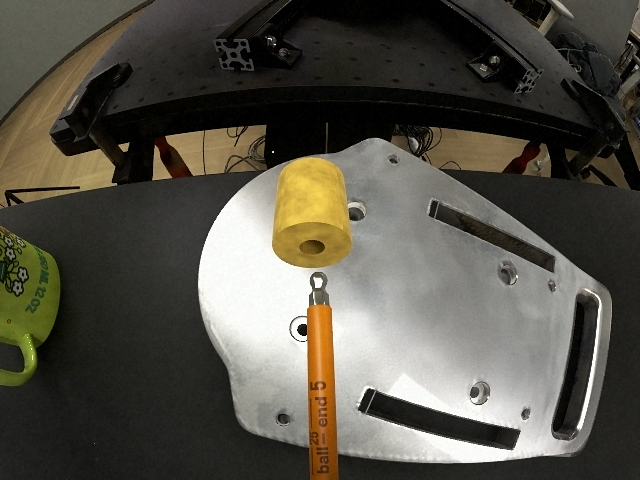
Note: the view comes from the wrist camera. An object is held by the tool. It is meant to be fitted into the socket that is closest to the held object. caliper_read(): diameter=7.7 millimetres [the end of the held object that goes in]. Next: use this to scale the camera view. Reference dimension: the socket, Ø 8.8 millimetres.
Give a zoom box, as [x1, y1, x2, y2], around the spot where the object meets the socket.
[230, 190, 390, 350]
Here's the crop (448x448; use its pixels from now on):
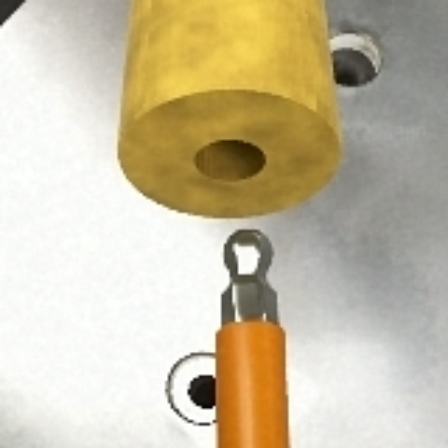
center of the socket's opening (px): (230, 161)
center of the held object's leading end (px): (247, 235)
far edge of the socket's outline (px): (230, 181)
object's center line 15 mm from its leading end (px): (251, 359)
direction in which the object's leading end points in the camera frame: [-0.03, -0.85, 0.53]
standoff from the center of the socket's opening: 10 mm
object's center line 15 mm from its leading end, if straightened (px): (251, 355)
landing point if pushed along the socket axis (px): (245, 162)

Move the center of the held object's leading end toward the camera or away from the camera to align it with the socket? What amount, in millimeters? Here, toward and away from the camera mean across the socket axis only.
0 mm

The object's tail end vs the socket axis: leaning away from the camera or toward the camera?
away

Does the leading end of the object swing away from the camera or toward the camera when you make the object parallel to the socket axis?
away
